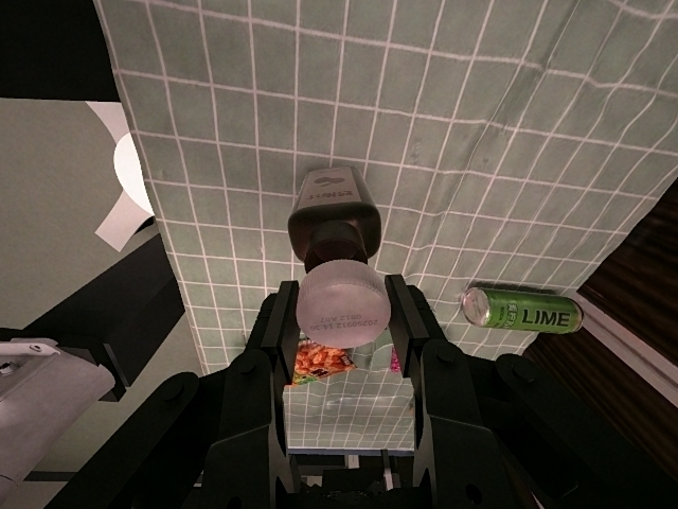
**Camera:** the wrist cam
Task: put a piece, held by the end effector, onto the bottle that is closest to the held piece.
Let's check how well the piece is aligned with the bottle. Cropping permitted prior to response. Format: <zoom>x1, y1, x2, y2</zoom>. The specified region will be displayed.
<zoom>270, 220, 430, 380</zoom>
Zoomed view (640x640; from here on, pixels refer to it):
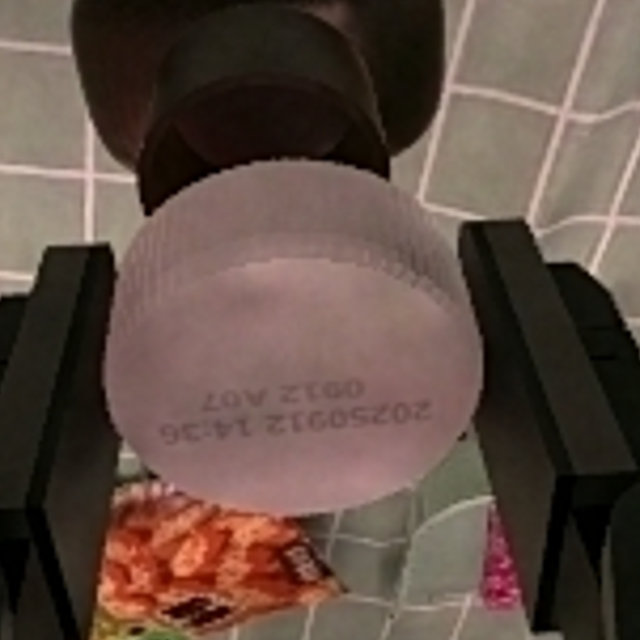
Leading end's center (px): (289, 301)
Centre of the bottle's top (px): (264, 185)
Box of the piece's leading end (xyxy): [117, 156, 461, 419]
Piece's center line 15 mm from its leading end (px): (294, 396)
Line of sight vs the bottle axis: 35°
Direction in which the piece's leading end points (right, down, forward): [-0.02, -0.53, 0.85]
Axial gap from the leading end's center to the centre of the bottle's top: 19 mm
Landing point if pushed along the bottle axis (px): (284, 209)
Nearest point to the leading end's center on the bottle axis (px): (266, 275)
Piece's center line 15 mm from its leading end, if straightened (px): (294, 396)
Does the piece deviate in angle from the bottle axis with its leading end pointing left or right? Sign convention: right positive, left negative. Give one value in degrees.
0
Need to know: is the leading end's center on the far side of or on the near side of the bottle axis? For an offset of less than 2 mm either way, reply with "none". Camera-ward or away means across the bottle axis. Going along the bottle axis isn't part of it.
Far side
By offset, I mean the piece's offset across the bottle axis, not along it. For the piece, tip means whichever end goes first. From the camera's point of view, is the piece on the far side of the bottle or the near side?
The far side
